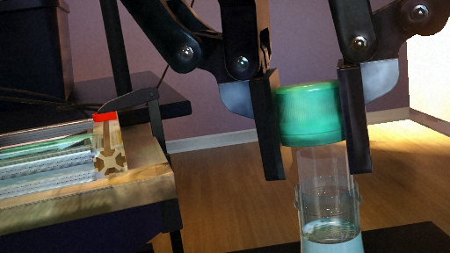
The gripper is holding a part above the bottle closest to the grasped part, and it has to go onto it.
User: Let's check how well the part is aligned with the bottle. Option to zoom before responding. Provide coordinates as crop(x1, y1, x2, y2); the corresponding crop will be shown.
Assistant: crop(220, 40, 370, 190)
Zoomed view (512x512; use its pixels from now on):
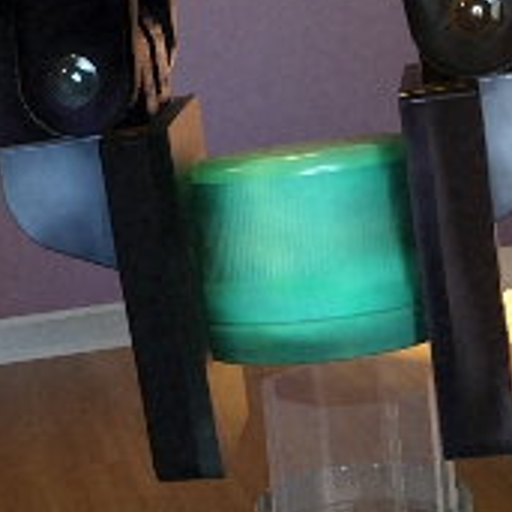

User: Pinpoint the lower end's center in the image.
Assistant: (325, 341)

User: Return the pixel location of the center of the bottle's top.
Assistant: (352, 382)

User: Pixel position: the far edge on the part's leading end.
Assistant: (324, 322)

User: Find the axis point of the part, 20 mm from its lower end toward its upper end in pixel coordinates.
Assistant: (303, 153)

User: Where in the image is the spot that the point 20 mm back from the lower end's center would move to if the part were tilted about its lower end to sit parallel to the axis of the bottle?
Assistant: (307, 154)

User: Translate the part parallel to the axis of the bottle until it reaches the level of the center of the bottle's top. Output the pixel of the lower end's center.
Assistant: (330, 391)

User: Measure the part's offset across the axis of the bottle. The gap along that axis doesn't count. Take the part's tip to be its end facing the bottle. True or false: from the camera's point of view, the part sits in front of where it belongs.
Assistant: True

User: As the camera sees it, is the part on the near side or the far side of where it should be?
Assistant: the near side

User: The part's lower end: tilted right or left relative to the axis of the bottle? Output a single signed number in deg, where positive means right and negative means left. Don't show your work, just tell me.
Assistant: 1.3

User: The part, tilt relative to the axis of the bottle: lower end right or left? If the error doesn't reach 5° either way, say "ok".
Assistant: ok

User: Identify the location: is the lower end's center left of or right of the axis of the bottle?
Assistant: Left

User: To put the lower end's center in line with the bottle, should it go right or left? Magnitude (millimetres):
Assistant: Right, 2 mm

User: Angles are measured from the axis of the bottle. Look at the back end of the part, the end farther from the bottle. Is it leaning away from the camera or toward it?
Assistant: Away

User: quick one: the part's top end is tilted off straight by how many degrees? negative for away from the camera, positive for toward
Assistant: -5.9°
